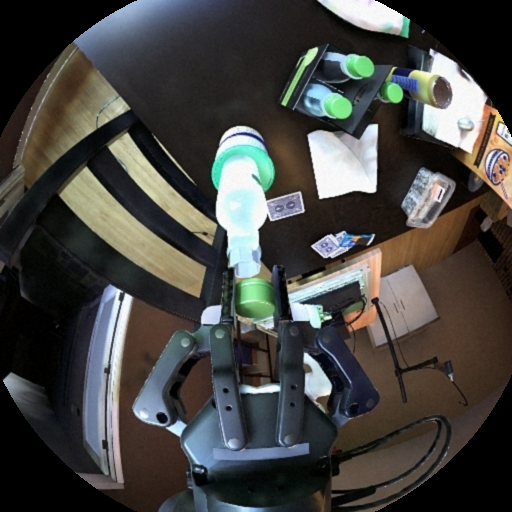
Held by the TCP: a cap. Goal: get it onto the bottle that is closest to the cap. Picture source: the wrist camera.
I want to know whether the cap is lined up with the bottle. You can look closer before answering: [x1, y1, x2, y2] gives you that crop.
[190, 230, 290, 330]
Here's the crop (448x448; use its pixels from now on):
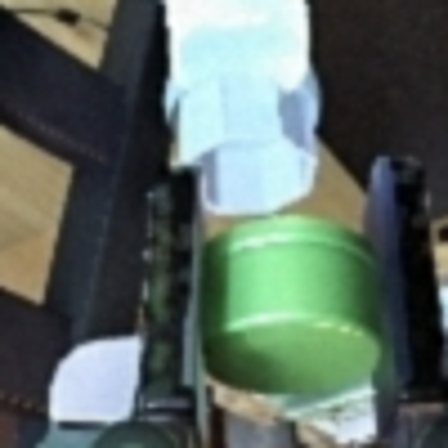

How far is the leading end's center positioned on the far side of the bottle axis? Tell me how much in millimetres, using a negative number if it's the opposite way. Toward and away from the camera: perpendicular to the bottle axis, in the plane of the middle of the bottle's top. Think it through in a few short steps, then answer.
Leading end at (287, 266), bottle at (247, 176)
Gap along the axis ≈ 13.8 mm
Pushed straight on, it lands at (280, 191)
Its miss has a component of 17.9 px further from the camera
Scale that way ≈ 3.67 px/mm
Offset = 17.9 / 3.67 = 4.9 mm
Final answer: 4.9

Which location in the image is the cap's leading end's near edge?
(284, 215)

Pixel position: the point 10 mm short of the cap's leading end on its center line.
(289, 325)

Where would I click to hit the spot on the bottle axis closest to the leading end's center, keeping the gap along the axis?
(252, 252)
